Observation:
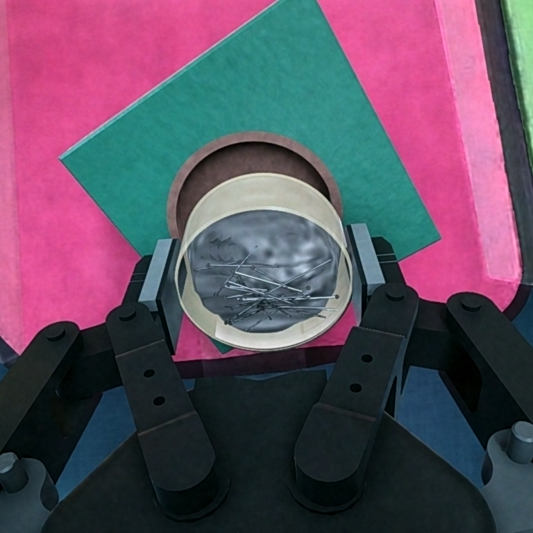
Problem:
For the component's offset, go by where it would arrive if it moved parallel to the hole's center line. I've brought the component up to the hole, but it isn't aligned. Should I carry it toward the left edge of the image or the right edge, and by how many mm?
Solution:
The left edge, 3.7 mm
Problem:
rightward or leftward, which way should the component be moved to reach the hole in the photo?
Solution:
leftward
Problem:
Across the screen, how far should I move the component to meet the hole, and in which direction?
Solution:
3.7 mm to the left
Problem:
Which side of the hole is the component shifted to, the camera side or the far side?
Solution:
The far side, 5.3 mm.
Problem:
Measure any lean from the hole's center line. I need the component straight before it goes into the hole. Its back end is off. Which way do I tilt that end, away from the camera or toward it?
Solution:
Toward the camera.
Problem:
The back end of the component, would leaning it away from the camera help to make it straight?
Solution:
No
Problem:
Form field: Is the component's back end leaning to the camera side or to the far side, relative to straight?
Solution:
The back end leans 6.4° to the far side.
